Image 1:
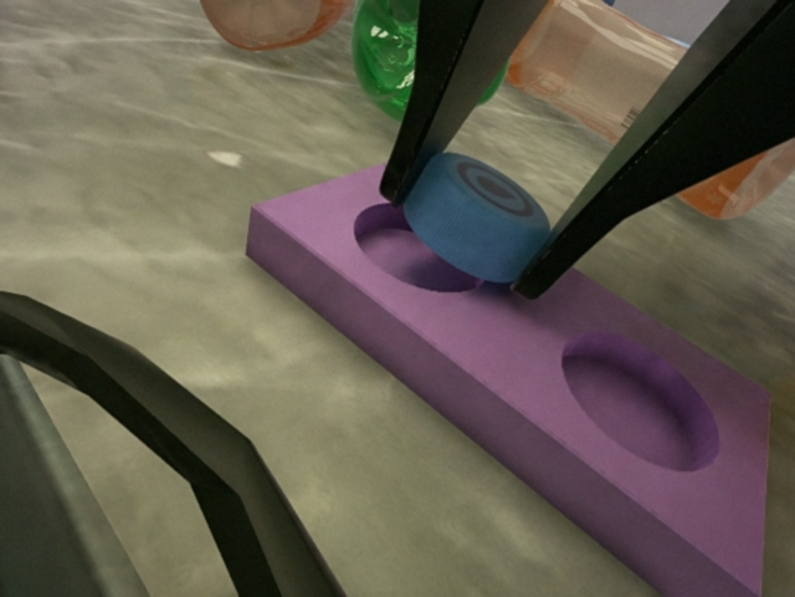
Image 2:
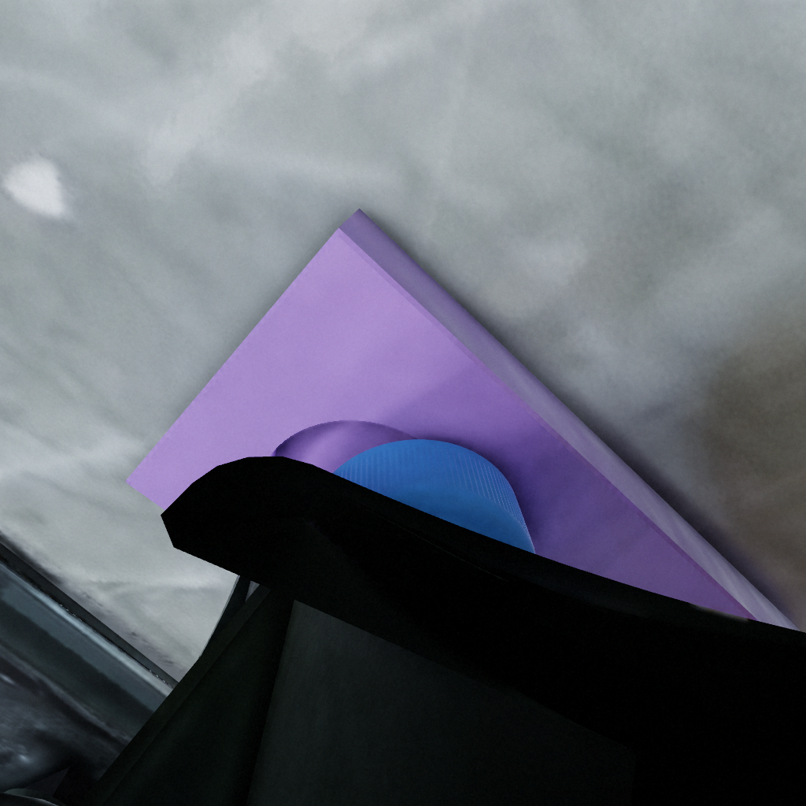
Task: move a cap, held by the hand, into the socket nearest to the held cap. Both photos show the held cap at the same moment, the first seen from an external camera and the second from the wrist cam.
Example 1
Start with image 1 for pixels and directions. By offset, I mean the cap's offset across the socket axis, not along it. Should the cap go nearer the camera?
Yes
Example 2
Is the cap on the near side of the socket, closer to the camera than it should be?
No
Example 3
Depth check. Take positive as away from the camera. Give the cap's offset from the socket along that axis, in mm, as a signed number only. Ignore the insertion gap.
+4.1
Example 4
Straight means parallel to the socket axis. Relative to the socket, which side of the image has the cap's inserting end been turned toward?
Left
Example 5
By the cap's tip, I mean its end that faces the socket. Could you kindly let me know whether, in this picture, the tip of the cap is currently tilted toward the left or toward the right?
The tip is tilted toward the left.
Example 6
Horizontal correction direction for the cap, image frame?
left
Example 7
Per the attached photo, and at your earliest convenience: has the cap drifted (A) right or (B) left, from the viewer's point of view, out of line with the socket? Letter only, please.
A
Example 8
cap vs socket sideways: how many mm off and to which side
8.3 mm, right
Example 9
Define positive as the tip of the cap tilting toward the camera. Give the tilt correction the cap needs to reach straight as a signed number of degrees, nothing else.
-5
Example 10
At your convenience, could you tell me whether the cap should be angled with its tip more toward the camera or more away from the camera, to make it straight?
Away
